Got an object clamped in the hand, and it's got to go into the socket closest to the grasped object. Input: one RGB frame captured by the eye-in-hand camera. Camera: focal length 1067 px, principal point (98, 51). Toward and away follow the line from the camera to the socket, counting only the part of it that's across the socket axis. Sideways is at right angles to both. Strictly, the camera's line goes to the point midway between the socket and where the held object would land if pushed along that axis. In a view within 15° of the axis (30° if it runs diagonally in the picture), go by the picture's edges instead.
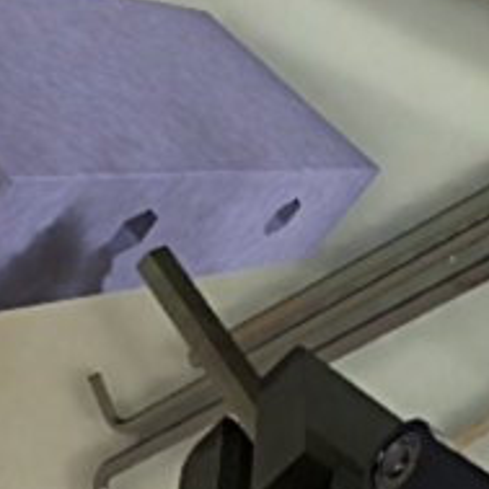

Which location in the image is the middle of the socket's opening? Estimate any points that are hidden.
(132, 232)
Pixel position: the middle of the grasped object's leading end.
(152, 257)
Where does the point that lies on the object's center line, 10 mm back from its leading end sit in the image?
(199, 326)
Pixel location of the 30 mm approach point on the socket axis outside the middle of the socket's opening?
(301, 423)
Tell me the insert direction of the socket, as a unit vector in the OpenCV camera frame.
[-0.60, -0.61, 0.51]
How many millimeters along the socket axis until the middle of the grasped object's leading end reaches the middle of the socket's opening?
6.4 mm
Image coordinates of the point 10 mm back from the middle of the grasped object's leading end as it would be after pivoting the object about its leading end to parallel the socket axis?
(208, 321)
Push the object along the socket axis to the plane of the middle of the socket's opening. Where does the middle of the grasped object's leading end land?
(118, 219)
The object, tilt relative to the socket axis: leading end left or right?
right
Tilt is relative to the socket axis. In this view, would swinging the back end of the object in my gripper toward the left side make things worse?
Yes
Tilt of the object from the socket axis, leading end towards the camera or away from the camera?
away
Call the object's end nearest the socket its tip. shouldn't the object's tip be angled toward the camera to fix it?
yes
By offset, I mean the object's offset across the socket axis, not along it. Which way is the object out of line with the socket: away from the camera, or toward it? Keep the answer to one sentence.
It is out of line toward the camera.
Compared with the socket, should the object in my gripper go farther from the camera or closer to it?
It should go farther from the camera.
